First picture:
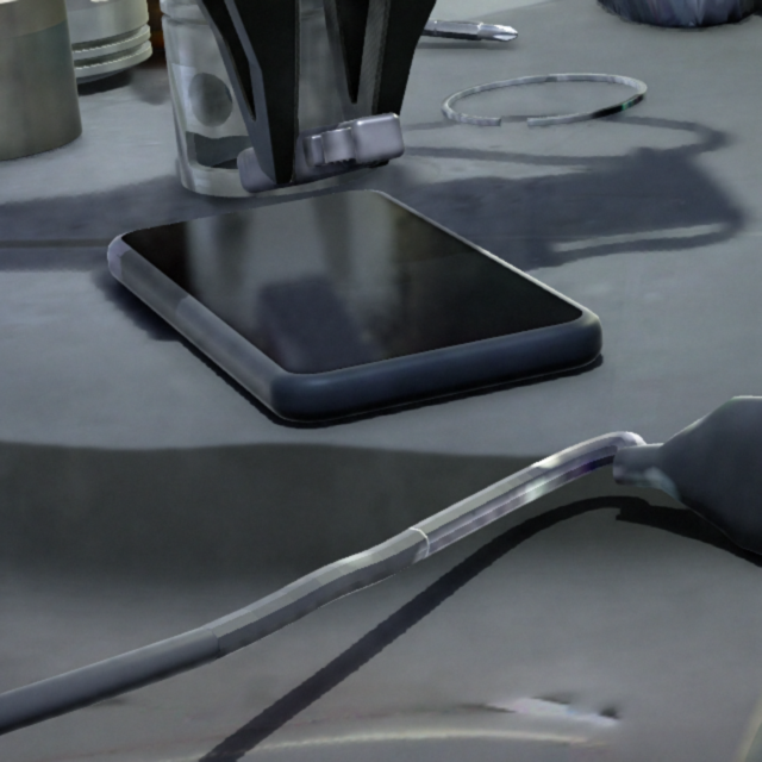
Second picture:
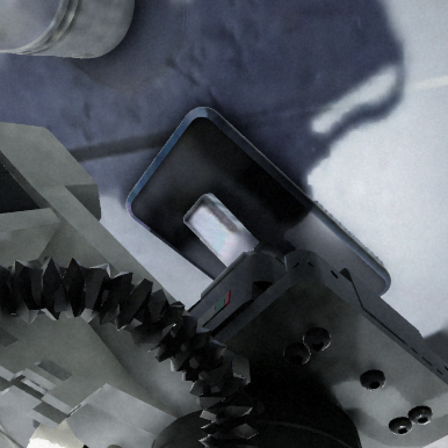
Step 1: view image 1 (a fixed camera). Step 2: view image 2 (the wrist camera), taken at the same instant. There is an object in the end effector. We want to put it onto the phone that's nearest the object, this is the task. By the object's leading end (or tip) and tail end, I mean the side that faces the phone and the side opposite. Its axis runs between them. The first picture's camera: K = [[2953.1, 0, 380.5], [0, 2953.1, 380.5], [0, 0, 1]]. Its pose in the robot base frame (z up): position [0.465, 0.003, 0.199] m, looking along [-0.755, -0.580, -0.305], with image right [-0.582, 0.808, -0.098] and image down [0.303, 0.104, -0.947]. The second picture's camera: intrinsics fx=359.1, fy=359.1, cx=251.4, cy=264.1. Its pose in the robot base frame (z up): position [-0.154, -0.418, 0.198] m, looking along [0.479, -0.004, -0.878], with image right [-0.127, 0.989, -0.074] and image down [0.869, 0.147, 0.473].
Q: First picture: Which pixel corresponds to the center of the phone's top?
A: (335, 272)
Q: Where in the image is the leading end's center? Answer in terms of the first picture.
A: (321, 177)
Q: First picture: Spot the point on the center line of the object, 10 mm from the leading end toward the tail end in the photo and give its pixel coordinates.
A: (313, 135)
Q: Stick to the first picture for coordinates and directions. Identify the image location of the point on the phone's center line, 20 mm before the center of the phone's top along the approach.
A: (326, 190)
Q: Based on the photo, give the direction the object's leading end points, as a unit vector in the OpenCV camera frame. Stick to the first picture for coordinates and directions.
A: [0.18, 0.98, 0.05]
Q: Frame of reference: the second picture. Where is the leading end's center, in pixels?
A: (252, 258)
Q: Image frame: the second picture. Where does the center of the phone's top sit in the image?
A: (262, 248)
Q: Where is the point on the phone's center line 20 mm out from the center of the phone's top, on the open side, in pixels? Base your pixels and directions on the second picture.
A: (260, 264)
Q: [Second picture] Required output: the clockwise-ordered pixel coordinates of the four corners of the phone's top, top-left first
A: (198, 101), (398, 285), (307, 353), (119, 209)
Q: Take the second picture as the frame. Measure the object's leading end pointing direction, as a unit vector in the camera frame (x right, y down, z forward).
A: [0.27, -0.29, 0.92]
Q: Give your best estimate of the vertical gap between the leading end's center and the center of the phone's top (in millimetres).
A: 21.8 mm
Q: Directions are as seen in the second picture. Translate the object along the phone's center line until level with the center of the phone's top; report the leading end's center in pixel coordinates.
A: (255, 240)
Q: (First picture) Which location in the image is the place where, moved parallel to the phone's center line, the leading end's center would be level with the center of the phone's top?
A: (330, 265)
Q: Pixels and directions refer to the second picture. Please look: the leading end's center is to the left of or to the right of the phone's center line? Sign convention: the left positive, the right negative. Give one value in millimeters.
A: +4.5
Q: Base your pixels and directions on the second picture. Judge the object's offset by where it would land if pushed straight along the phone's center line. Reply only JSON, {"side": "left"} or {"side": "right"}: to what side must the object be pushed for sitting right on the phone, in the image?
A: {"side": "right"}
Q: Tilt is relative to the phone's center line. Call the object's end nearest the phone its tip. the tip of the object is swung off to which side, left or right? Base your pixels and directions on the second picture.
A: right
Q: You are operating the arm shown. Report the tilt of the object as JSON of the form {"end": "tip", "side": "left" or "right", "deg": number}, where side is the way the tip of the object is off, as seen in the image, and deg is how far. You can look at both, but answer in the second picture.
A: {"end": "tip", "side": "right", "deg": 12.7}
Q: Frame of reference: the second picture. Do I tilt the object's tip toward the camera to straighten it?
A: Yes.
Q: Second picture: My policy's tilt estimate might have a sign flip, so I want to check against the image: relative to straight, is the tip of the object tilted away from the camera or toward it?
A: The tip is tilted away from the camera.
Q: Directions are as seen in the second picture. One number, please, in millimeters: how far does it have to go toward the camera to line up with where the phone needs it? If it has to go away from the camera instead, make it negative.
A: -4.4 mm
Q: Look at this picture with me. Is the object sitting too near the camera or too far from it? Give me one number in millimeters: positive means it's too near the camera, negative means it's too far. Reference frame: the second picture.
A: +4.4 mm
